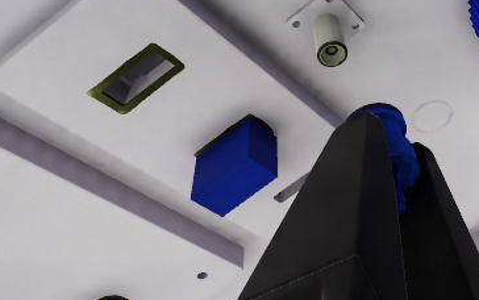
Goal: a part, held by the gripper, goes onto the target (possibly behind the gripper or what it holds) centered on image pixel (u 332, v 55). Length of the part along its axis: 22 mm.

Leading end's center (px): [373, 125]
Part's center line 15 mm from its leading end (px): [389, 178]
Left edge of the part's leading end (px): [341, 134]
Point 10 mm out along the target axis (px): [337, 78]
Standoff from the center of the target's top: 25.6 mm
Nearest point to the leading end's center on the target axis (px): [346, 122]
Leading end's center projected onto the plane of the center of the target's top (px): [355, 58]
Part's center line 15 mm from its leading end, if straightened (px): [387, 178]
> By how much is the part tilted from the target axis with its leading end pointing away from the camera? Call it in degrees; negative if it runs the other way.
0
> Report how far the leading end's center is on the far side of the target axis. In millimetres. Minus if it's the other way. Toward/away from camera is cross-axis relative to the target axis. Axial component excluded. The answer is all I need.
3.0
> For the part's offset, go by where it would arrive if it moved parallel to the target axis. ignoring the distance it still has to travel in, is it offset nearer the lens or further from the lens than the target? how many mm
further from the lens, 3.0 mm
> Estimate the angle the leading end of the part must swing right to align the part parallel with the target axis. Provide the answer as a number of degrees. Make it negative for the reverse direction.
2
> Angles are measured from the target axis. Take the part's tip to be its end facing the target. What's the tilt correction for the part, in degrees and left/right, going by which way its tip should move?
2° right
